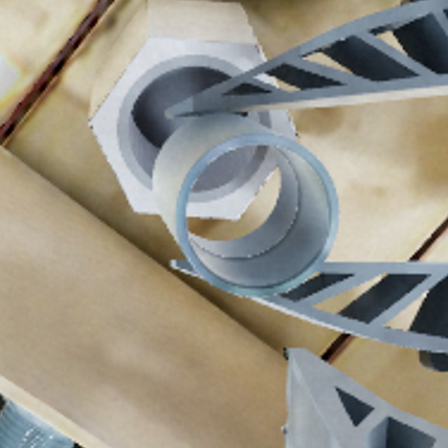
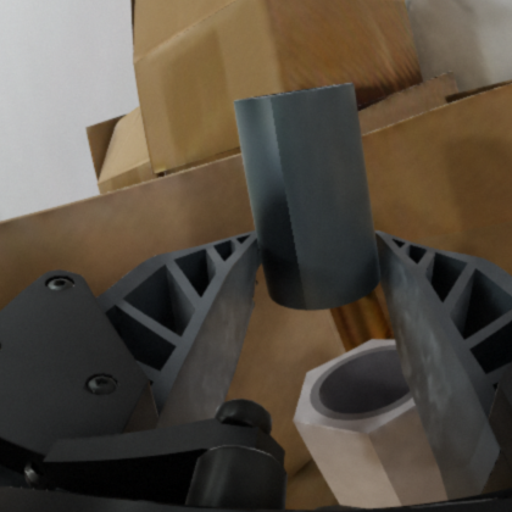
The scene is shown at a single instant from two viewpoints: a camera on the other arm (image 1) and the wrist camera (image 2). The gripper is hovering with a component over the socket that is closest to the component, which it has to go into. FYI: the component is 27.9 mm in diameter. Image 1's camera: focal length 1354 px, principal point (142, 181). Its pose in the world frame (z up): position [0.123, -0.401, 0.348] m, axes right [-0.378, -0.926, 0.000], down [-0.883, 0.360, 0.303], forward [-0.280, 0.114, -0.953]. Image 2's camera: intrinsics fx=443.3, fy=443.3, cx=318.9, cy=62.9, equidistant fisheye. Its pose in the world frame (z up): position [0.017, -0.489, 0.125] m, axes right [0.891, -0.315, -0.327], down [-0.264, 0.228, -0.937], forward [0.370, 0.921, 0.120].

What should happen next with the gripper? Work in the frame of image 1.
Swing the component's tail end 6° left and 10° away from the camera, pivoting on its leading end. Move the component 4.0 mm left and 1.8 mm towards the camera. Then push it straight in.
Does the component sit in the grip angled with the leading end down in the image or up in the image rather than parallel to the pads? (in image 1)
up
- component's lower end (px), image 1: (220, 181)
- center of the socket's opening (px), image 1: (193, 130)
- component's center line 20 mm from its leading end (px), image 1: (234, 194)
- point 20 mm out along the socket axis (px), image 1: (197, 155)
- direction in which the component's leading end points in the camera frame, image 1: [-0.07, -0.12, 0.99]
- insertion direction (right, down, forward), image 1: [0.00, -0.30, 0.95]
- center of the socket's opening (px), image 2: (370, 379)
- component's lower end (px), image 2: (324, 283)
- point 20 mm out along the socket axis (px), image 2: (347, 323)
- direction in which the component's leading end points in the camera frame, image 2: [0.15, 0.99, -0.04]
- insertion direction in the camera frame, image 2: [0.33, 0.94, -0.12]
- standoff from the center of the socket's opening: 35.0 mm
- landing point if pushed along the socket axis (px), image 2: (366, 389)
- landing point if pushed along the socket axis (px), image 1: (212, 135)
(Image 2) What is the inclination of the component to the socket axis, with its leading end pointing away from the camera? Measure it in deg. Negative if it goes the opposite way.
6
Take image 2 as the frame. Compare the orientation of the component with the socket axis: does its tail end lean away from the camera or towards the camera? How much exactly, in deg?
6° towards
